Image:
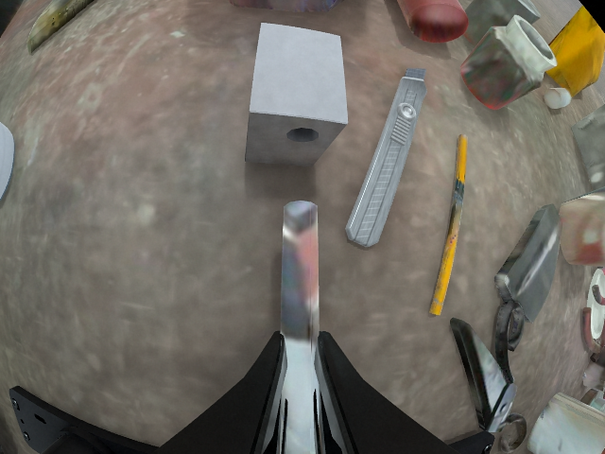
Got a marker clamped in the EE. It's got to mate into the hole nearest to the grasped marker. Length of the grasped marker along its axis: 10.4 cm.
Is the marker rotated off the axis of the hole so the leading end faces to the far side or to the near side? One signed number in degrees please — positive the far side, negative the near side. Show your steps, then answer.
If it were straight, the marker would be seen about 79° from end-on
It's seen about 63° from end-on
Its back end leans 79 - 63 = 16° to the near side, so its leading end points to the far side
=> 16
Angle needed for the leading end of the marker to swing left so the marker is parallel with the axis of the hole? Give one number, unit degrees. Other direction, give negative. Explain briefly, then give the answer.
Leading end at (300, 208)
50 mm back along its center line: (299, 332)
If it were straight, that would be at (299, 328)
The difference has a component of 0.1 px right
At about 2.58 px/mm, that's 0.1 / 2.58 = 0.0 mm
Its back end leans asin(0.0 / 50) = 0° that way
=> 0
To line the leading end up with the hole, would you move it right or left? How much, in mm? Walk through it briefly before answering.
Leading end at (300, 208), hole at (302, 135)
Gap along the axis ≈ 34.7 mm
Pushed straight in, it lands at (301, 133)
Its miss has a component of 1.2 px left
Scale that way ≈ 2.2 px/mm
Offset = 1.2 / 2.2 = 0.5 mm
=> Right, 0.5 mm
